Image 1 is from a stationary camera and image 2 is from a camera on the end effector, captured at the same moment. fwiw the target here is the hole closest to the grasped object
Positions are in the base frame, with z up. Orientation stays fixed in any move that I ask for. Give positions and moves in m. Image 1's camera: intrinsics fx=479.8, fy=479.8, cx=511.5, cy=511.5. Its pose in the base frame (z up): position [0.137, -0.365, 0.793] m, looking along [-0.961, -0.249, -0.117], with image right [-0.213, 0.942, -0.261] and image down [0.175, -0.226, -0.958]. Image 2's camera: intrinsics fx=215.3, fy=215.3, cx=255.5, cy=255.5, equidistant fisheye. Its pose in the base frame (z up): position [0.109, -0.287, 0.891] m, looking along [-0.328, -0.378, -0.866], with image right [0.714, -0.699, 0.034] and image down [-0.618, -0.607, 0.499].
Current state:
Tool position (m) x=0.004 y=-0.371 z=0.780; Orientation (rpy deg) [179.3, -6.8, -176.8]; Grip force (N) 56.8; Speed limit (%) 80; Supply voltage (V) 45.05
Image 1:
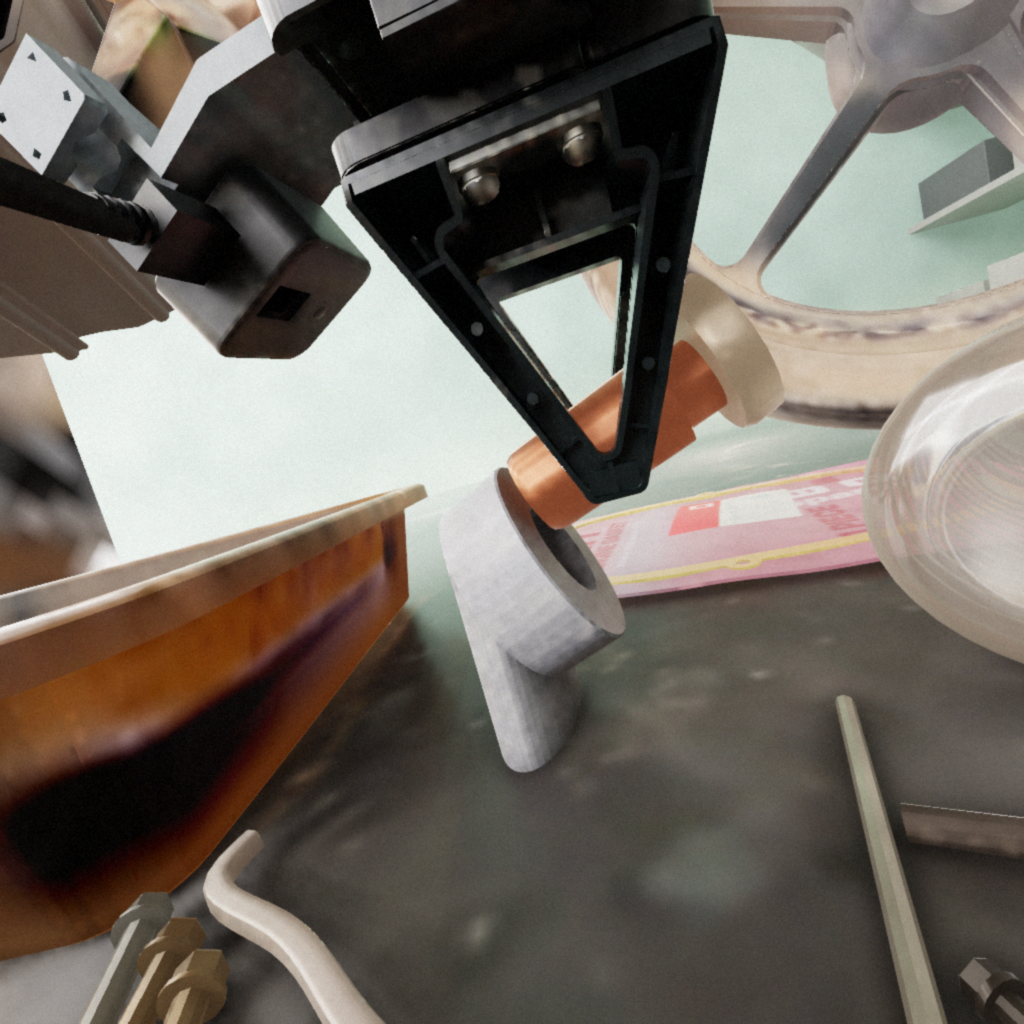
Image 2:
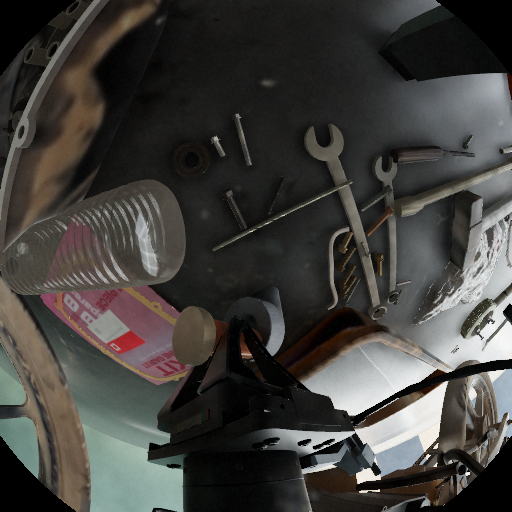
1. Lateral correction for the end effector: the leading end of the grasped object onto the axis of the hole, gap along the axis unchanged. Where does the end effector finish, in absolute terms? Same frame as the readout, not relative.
x=-0.001 y=-0.364 z=0.764
